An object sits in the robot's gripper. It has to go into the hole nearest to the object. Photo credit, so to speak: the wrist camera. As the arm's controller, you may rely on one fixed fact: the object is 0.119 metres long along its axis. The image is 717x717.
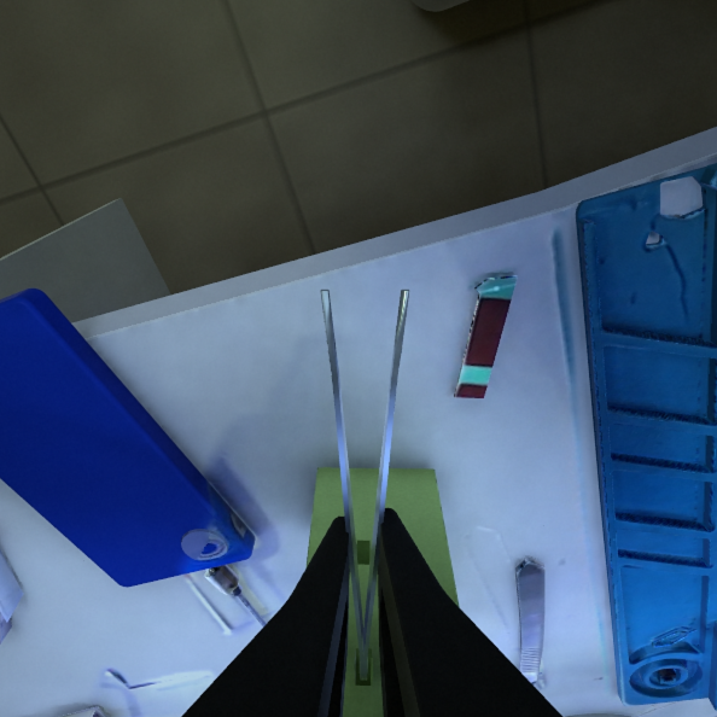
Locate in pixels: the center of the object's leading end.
(363, 670)
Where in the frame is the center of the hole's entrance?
(363, 666)
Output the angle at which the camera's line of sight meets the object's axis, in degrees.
23°
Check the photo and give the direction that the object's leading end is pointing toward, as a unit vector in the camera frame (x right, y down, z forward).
[0.01, 0.84, 0.54]
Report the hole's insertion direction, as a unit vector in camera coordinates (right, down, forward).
[0.00, 0.88, 0.47]
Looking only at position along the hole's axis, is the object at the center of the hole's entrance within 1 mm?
Yes
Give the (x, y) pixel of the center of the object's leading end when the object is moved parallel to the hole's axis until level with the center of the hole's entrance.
(363, 672)
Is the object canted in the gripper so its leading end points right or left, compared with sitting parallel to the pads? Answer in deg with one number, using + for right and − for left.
1
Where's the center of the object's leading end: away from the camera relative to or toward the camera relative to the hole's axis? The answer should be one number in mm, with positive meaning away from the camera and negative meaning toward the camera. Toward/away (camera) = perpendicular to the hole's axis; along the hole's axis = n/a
-1.6
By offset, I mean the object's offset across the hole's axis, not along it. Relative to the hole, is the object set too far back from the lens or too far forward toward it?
Too far forward toward the lens, 1.6 mm.
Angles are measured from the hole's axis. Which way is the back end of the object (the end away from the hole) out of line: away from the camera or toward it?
Toward it
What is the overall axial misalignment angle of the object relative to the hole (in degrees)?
4°
